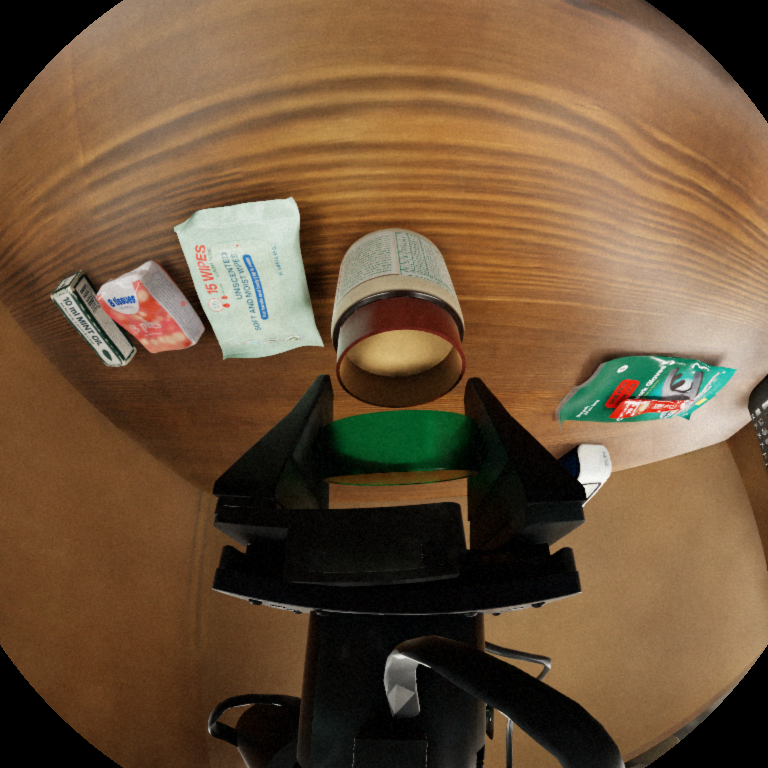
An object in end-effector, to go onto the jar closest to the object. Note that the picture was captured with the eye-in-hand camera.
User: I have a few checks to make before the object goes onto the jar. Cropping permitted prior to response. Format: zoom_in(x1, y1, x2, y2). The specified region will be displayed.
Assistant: zoom_in(270, 250, 510, 490)
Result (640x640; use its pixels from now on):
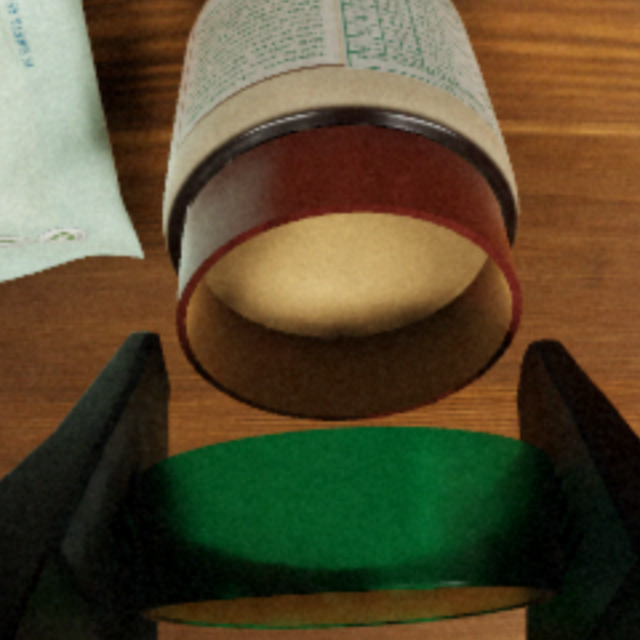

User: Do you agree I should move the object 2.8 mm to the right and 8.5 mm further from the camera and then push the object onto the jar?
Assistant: Not yet. That move goes the wrong way. Swing the object's tail end 13.6° nearer to the camera, pivoting on its leading end. Shift the object 2.8 mm to the right and 8.5 mm nearer to the camera. Then slide it straight on.
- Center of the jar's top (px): (350, 330)
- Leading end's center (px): (345, 487)
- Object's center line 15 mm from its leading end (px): (349, 579)
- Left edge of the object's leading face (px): (142, 496)
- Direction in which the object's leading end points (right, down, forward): [-0.03, -0.93, 0.38]
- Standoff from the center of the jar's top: 25.3 mm
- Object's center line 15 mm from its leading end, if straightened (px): (351, 573)
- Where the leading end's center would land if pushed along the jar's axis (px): (336, 360)
